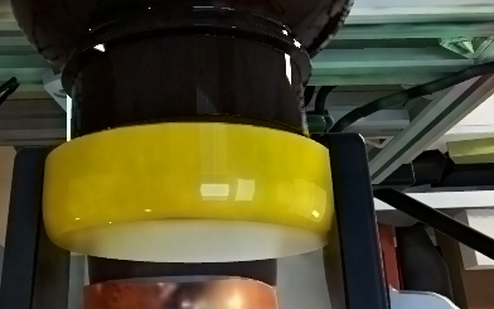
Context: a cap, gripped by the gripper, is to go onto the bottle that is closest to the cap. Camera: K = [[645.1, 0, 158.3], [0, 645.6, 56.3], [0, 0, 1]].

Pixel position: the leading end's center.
(188, 167)
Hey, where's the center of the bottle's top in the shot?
(188, 156)
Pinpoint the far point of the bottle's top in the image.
(190, 185)
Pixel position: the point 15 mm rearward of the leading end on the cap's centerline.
(189, 245)
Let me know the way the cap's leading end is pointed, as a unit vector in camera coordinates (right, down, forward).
[0.01, -0.91, 0.42]
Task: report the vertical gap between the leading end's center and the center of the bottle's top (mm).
3 mm
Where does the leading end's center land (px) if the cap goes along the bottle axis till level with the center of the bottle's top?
(188, 150)
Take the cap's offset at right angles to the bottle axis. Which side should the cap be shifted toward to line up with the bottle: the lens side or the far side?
the far side
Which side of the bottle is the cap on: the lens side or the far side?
the lens side
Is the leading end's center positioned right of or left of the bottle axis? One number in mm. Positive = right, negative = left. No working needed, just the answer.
0
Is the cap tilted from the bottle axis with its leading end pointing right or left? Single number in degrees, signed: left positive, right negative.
-2
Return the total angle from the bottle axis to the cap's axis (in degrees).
2°
